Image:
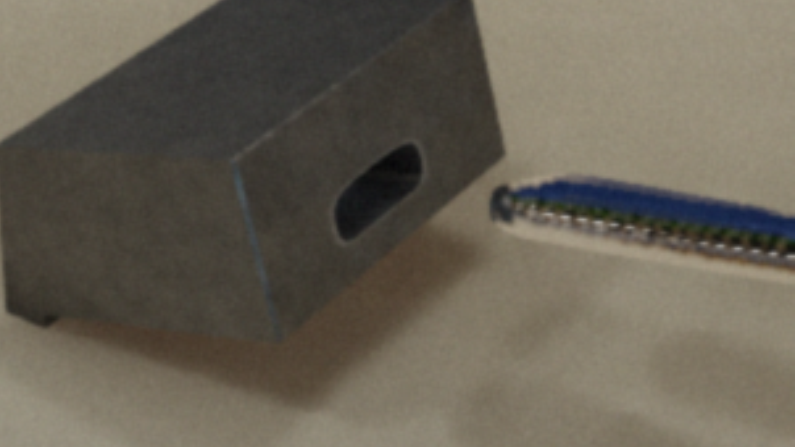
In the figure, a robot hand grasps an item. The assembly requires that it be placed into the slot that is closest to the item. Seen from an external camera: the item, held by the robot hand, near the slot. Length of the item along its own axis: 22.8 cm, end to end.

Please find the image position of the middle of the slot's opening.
[379, 189]
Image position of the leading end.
[504, 195]
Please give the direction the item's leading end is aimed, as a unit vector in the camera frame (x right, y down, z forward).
[-0.78, -0.16, 0.60]
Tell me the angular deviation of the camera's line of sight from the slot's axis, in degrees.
55°
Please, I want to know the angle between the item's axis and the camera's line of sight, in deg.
62°
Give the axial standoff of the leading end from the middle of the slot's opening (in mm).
17.1 mm
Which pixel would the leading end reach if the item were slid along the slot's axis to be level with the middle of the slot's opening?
[396, 188]
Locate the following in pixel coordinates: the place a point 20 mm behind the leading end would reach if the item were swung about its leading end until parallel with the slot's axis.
[641, 204]
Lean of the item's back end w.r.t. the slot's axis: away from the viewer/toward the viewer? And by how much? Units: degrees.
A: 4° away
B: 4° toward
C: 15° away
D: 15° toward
A
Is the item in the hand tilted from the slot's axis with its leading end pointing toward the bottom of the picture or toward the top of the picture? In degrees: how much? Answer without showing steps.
up, 6°
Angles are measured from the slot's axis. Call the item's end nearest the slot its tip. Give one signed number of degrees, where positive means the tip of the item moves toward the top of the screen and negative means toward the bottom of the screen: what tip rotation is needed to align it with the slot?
-6
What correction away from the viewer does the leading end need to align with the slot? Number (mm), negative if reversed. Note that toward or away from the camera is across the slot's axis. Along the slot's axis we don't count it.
-3.9
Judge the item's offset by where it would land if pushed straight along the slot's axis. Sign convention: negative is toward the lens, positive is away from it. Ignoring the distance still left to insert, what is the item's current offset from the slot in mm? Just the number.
3.9
